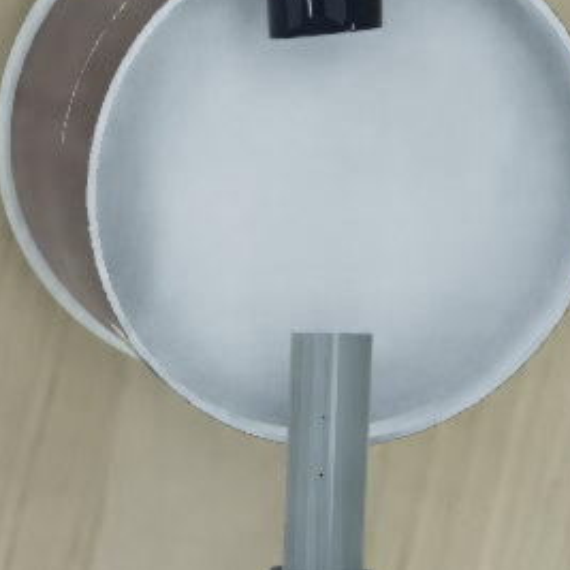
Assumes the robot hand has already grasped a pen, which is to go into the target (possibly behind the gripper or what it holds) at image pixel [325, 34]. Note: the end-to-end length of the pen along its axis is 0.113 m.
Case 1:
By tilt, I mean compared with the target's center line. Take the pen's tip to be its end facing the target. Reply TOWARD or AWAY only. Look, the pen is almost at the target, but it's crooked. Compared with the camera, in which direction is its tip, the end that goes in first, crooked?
AWAY

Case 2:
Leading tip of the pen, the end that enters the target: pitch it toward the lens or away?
Toward the lens

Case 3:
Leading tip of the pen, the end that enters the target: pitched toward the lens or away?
Away

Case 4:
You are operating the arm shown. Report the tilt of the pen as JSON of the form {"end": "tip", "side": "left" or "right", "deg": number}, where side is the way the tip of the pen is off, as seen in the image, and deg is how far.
{"end": "tip", "side": "right", "deg": 5}

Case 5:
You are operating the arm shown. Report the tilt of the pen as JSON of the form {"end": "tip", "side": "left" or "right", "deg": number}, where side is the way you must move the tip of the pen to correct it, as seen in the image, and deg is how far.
{"end": "tip", "side": "left", "deg": 5}

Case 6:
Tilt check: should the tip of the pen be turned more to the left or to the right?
left

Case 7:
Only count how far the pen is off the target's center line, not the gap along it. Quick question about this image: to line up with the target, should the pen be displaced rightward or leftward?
It should be displaced rightward.
